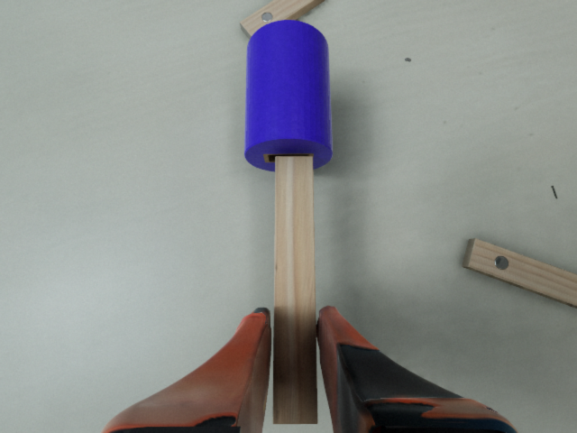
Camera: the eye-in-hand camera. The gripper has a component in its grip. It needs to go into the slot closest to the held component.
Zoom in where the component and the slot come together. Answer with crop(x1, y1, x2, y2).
crop(210, 90, 410, 290)
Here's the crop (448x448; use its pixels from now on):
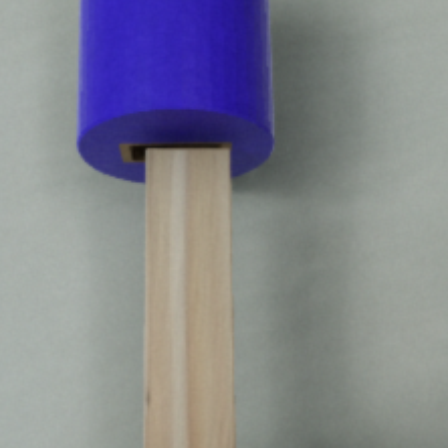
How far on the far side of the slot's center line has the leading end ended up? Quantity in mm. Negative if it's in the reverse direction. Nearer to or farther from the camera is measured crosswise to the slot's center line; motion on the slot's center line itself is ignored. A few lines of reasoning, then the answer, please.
Leading end at x=188, y=153, slot at x=175, y=152
Gap along the axis ≈ 2.7 mm
Pushed straight in, it lands at x=187, y=140
Its miss has a component of 12.0 px closer to the camera
Scale that way ≈ 1.88 px/mm
Offset = 12.0 / 1.88 = 6.4 mm
Answer: -6.4
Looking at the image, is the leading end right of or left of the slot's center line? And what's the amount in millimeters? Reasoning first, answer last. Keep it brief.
Leading end at x=188, y=153, slot at x=175, y=152
Gap along the axis ≈ 2.7 mm
Pushed straight in, it lands at x=187, y=140
Its miss has a component of 12.3 px right
Scale that way ≈ 4.72 px/mm
Offset = 12.3 / 4.72 = 2.6 mm
Answer: right, 2.6 mm
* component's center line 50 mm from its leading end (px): x=189, y=401
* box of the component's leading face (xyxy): [145, 146, 230, 159]
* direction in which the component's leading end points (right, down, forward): [0.00, -0.98, 0.19]
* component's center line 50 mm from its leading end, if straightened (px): x=190, y=401
